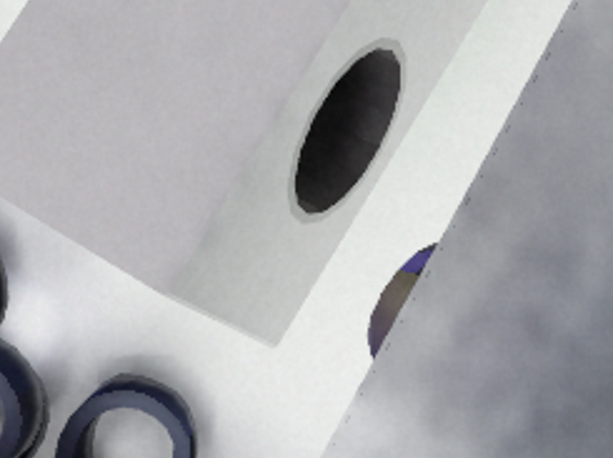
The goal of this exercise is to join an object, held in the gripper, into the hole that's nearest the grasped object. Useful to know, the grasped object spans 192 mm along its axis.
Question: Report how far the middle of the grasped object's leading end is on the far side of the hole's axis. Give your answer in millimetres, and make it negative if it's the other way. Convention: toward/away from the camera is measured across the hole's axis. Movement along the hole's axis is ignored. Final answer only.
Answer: -3.2
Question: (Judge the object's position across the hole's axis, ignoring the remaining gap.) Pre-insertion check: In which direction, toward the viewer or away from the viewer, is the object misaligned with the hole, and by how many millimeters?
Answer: Toward the viewer, 3.2 mm
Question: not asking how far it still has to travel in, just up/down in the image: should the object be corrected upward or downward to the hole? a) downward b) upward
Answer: b
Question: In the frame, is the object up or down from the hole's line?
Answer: It's down from the line in the frame.
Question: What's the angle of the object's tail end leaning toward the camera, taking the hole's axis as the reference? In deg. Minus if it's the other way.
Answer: 7.0
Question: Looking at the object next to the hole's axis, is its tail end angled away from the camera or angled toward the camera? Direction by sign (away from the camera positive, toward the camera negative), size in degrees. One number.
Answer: -7.0
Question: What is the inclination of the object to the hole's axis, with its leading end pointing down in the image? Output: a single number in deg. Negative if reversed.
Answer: -1.8
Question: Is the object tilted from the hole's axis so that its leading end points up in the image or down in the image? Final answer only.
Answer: up
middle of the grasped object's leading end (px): (408, 298)
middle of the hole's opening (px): (349, 133)
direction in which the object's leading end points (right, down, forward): [-0.80, -0.48, 0.35]
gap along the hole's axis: 21.8 mm
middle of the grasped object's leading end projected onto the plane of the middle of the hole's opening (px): (287, 229)
